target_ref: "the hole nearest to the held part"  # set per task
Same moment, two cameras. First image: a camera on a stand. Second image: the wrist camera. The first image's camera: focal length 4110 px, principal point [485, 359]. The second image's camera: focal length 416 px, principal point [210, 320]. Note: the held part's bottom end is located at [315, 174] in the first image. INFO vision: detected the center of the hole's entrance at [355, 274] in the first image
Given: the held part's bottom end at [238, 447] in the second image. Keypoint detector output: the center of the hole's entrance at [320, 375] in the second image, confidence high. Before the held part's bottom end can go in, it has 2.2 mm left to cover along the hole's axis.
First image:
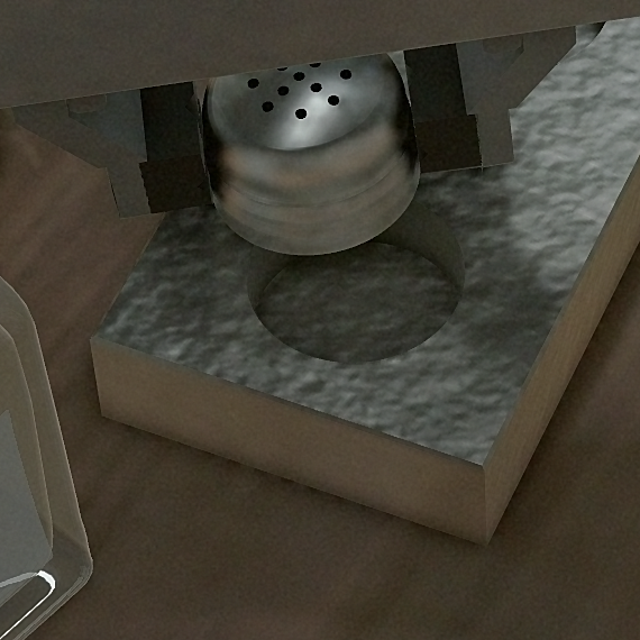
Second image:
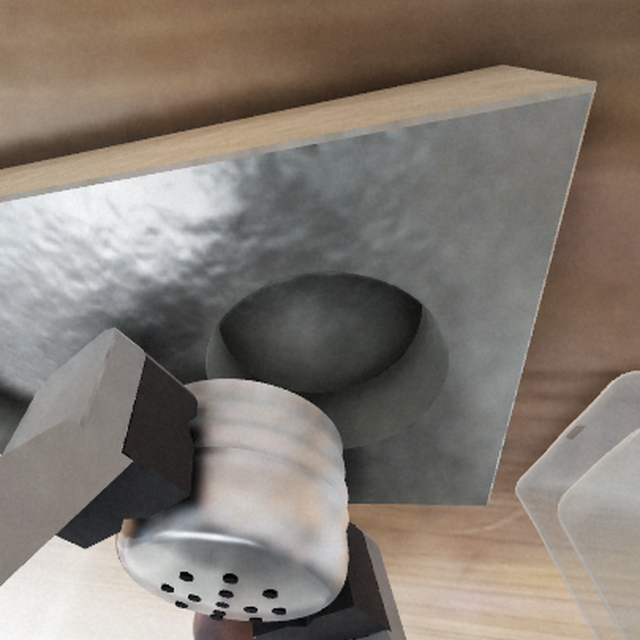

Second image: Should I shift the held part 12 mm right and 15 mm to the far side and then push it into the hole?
Not yet. That move goes the wrong way. Swing the held part's tail end 4° to the near side, pivoting on its leading end. Shift the held part 12 mm right and 15 mm to the near side. Then slide it straight in.
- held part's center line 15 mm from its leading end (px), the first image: [304, 109]
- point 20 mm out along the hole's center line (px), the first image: [349, 192]
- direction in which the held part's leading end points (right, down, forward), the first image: [0.08, 0.62, 0.78]
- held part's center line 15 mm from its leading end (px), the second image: [228, 542]
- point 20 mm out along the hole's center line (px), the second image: [333, 503]
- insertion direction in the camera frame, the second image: [0.15, -0.57, 0.81]
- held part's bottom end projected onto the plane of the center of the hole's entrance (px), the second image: [240, 436]
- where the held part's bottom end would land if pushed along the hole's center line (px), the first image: [315, 183]

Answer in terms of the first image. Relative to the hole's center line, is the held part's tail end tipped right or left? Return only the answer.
left

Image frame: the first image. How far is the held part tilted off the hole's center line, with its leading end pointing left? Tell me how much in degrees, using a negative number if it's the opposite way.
-3

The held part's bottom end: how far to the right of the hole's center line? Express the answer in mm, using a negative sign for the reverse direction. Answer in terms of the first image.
-5

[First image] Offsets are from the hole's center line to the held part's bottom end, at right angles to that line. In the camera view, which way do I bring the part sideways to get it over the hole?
To the right
